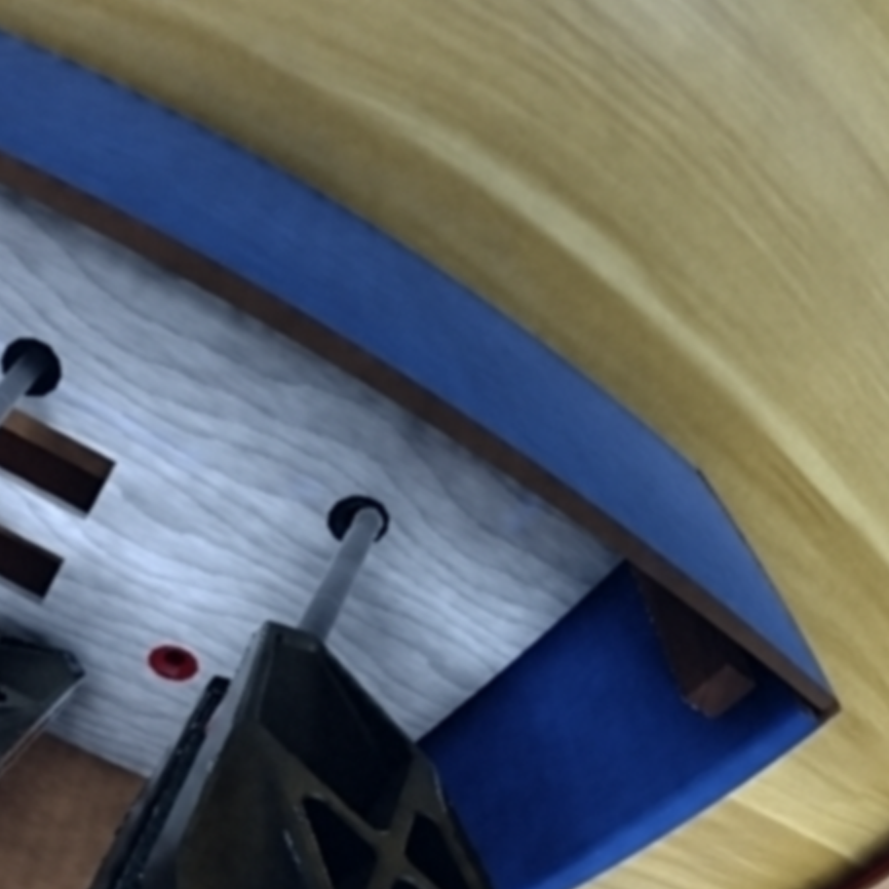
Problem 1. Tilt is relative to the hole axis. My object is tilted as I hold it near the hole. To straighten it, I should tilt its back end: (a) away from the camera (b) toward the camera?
a
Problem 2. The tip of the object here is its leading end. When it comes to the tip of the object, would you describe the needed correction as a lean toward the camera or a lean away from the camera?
Toward
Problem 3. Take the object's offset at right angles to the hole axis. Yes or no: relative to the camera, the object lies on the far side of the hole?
No
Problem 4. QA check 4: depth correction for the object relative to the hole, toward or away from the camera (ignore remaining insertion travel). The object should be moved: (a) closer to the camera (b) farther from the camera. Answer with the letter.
b
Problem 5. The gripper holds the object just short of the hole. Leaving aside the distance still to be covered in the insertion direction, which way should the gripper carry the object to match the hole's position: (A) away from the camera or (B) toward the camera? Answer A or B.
A
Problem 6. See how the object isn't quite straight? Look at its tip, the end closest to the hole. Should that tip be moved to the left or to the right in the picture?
Left
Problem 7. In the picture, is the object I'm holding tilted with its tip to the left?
No
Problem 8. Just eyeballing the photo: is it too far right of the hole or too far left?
It's too far right.
